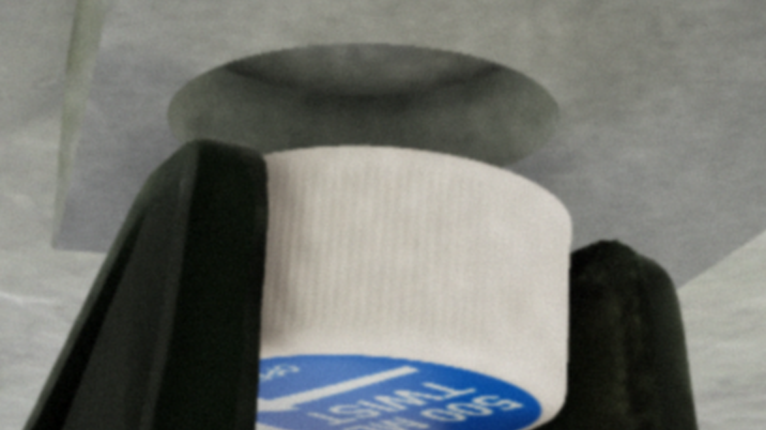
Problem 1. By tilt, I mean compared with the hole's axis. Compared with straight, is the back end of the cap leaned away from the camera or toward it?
Toward the camera

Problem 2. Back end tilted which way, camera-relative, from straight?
Toward the camera.

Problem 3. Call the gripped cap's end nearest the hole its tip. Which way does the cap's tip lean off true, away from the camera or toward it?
Away

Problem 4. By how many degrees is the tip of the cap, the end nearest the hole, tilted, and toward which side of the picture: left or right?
3.3° to the right

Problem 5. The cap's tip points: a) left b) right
b

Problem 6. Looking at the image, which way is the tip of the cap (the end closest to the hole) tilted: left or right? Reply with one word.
right

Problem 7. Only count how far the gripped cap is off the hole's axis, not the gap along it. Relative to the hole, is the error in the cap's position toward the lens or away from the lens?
Away from the lens

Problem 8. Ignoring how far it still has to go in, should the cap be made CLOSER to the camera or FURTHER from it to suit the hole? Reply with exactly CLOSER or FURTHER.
CLOSER

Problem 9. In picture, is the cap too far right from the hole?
Yes

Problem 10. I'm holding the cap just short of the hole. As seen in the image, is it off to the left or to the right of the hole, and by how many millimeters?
To the right, 2 mm
